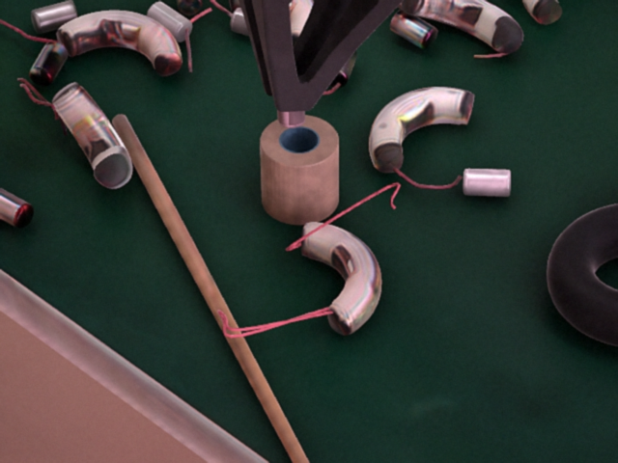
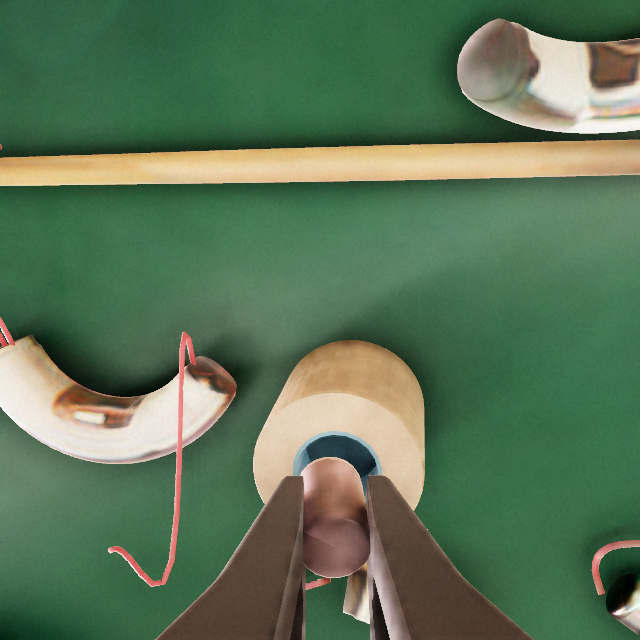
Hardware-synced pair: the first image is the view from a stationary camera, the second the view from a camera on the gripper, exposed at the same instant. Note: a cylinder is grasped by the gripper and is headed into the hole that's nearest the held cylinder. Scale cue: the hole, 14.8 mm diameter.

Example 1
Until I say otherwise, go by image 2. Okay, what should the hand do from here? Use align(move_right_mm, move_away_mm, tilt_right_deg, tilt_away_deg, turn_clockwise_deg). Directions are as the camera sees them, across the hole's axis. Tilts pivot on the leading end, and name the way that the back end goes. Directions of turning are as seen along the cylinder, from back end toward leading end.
align(0.9, 3.0, -9, 2, 0)
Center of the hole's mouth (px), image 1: (299, 140)
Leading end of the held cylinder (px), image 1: (291, 122)
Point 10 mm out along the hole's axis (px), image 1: (299, 121)
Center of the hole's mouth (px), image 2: (337, 472)
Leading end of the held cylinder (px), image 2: (329, 484)
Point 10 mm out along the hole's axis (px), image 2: (330, 499)
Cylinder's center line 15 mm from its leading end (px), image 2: (333, 532)
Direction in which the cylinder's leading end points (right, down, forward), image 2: [-0.03, -0.27, 0.96]
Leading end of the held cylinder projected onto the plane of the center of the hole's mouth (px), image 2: (336, 456)
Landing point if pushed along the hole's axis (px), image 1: (292, 142)
